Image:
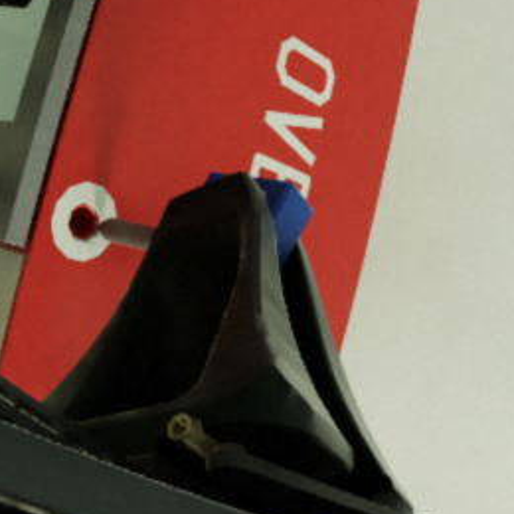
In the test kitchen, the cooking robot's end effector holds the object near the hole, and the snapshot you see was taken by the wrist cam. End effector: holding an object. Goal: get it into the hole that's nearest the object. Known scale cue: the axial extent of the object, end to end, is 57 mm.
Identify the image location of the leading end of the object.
[99, 226]

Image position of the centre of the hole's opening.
[85, 221]

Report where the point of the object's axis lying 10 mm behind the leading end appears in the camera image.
[123, 232]

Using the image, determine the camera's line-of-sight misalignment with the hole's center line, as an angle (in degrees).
35.7

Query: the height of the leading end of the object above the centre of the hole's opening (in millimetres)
1.8

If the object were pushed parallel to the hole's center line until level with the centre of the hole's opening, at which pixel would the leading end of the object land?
[95, 225]

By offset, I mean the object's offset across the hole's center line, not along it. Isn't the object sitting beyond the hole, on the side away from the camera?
Yes

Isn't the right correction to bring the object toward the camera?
Yes
